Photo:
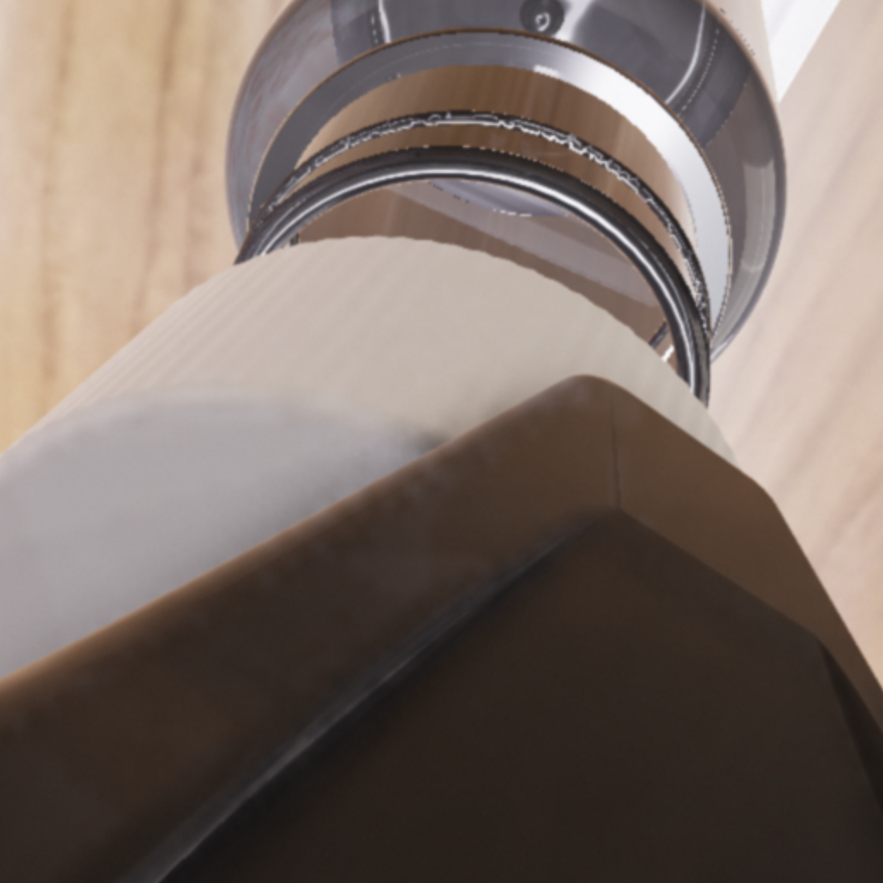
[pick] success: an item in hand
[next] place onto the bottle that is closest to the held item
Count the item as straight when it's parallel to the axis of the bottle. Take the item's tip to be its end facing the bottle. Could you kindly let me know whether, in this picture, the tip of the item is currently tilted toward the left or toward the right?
The tip is tilted toward the right.
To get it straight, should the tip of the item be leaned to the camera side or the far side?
Lean it 6° to the camera side.
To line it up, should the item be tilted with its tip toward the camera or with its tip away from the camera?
Tilt it 6° with its tip toward the camera.
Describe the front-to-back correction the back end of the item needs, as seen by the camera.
Leaning away from the camera
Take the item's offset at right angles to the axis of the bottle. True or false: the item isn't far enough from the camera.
True
